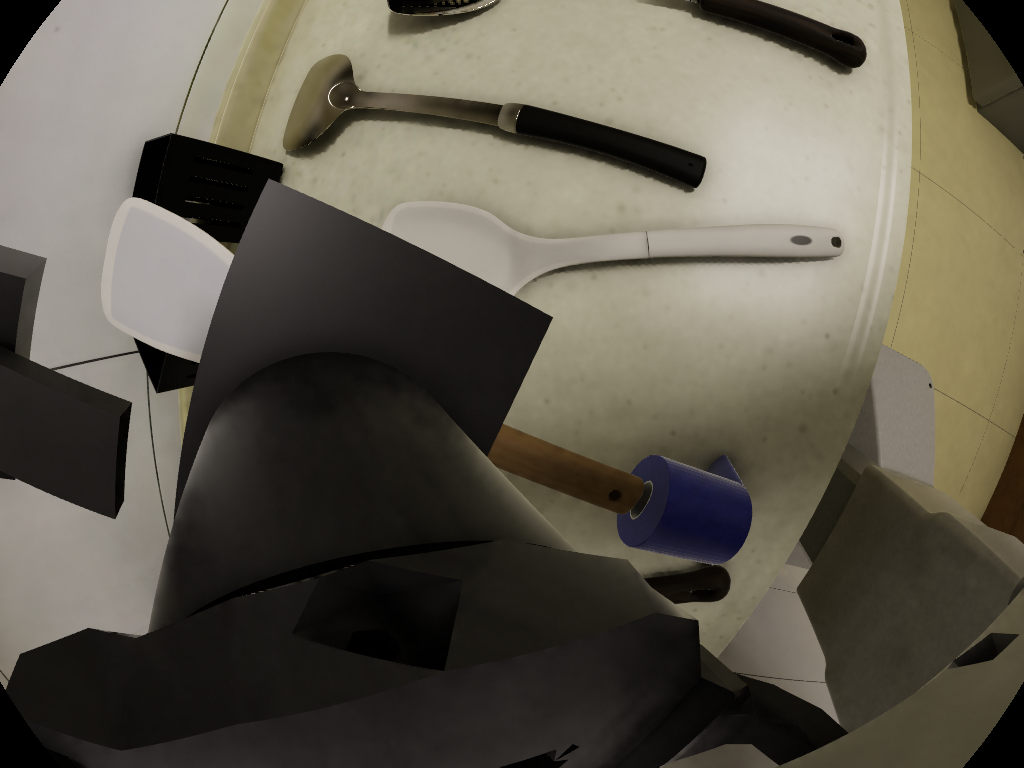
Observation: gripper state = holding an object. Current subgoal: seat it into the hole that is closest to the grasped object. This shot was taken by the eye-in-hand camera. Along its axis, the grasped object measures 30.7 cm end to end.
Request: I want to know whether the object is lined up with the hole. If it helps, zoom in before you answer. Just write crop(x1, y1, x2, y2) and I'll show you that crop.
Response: crop(480, 380, 730, 630)
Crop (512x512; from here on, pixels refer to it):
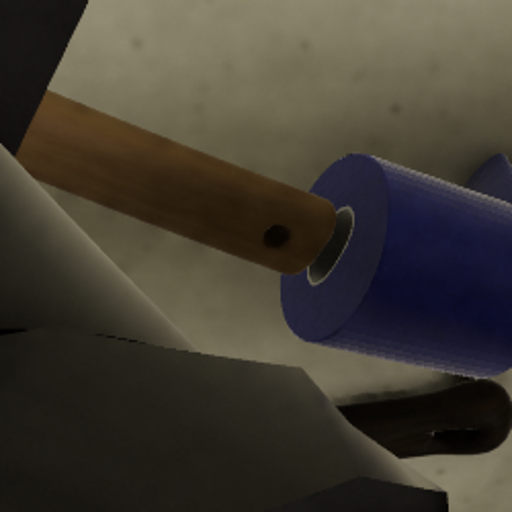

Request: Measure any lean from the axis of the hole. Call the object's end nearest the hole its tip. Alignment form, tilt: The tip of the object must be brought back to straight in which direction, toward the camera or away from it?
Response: The tip must be brought back 4° toward the camera.

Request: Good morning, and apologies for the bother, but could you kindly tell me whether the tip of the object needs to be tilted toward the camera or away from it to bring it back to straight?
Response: Toward

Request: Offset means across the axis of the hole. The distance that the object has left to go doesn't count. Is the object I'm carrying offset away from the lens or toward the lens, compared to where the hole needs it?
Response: It's offset toward the lens.

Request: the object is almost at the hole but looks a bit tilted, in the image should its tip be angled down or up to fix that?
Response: its tip should be angled up.

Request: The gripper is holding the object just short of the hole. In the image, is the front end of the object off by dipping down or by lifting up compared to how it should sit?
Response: down

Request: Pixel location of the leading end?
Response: (320,242)

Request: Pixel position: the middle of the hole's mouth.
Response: (330,246)

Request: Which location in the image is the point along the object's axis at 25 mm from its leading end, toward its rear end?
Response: (234,210)

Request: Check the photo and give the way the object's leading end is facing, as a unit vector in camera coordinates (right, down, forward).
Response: [0.90, 0.40, 0.19]

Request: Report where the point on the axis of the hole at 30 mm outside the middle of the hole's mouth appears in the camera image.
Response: (230,216)

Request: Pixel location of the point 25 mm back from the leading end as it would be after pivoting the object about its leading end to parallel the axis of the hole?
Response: (228,215)

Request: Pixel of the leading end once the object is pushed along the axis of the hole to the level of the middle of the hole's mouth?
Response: (365,255)
